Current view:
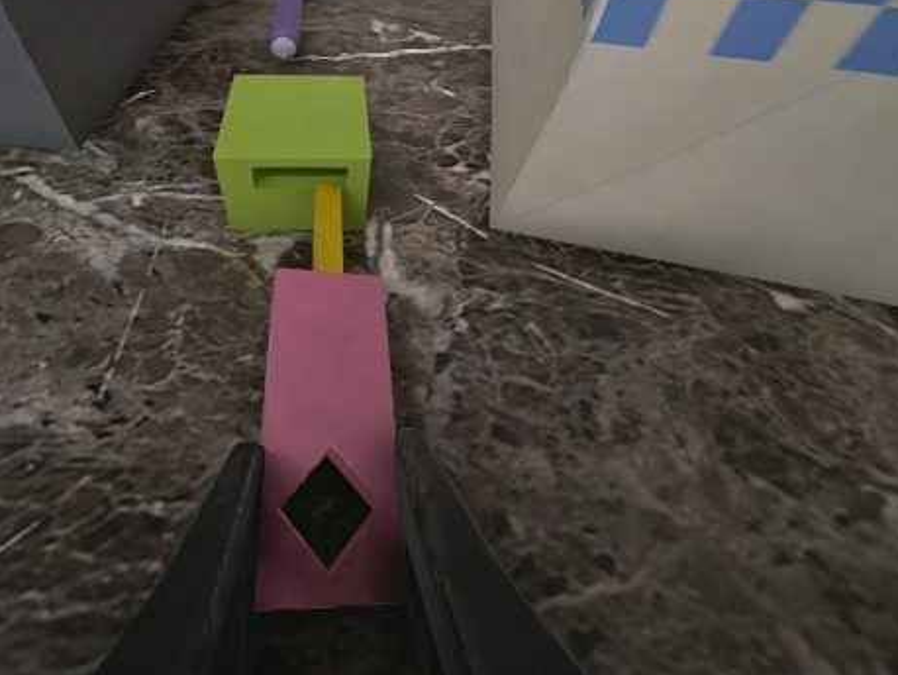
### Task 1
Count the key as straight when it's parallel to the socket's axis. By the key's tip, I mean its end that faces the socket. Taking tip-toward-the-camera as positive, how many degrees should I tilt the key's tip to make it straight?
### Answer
-6 degrees

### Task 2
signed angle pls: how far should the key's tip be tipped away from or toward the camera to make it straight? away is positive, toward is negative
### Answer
+6°

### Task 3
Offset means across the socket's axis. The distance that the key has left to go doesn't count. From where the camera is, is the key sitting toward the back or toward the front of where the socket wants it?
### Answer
back

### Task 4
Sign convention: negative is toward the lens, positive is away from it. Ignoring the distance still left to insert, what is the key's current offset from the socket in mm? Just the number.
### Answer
2.3

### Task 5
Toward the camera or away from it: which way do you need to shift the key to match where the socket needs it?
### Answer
Toward

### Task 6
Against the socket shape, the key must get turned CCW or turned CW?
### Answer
CCW

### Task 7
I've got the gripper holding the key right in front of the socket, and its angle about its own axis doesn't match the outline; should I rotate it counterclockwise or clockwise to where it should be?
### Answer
Rotate it 11° counterclockwise.

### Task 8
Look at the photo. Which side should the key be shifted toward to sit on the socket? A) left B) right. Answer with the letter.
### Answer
A

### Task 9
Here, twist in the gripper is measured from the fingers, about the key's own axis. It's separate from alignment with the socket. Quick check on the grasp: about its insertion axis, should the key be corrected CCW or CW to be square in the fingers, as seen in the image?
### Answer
CCW

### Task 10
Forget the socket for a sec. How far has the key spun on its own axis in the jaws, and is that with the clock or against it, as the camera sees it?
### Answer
12 degrees with the clock
